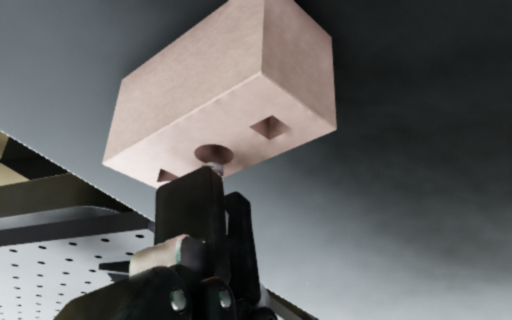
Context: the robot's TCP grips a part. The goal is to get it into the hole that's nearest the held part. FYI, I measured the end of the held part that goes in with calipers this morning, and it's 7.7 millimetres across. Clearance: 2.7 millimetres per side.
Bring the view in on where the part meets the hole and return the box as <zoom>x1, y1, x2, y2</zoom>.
<zoom>160, 110, 260, 210</zoom>
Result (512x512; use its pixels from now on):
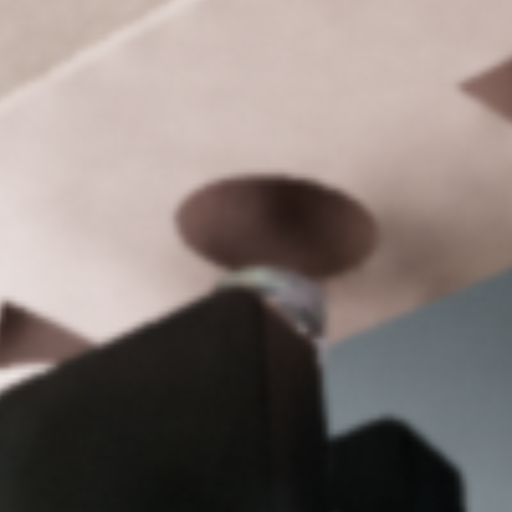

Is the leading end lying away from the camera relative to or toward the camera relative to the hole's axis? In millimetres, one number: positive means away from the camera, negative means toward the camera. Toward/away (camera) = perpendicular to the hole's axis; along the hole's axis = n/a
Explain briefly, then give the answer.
Leading end at (269, 300), hole at (277, 229)
Gap along the axis ≈ 1.7 mm
Pushed straight in, it lands at (271, 278)
Its miss has a component of 49.0 px away from the camera
Scale that way ≈ 7.67 px/mm
Offset = 49.0 / 7.67 = 6.4 mm
So: 6.4

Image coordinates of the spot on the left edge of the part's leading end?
(210, 295)

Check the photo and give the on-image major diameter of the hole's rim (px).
207 px

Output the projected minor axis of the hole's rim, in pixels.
104 px

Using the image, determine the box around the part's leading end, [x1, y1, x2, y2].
[210, 268, 328, 331]

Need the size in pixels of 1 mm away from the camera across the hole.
7.9

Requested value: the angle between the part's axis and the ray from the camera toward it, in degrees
58°

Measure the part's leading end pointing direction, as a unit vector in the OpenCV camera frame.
[0.02, -0.84, 0.55]

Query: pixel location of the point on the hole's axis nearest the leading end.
(275, 252)
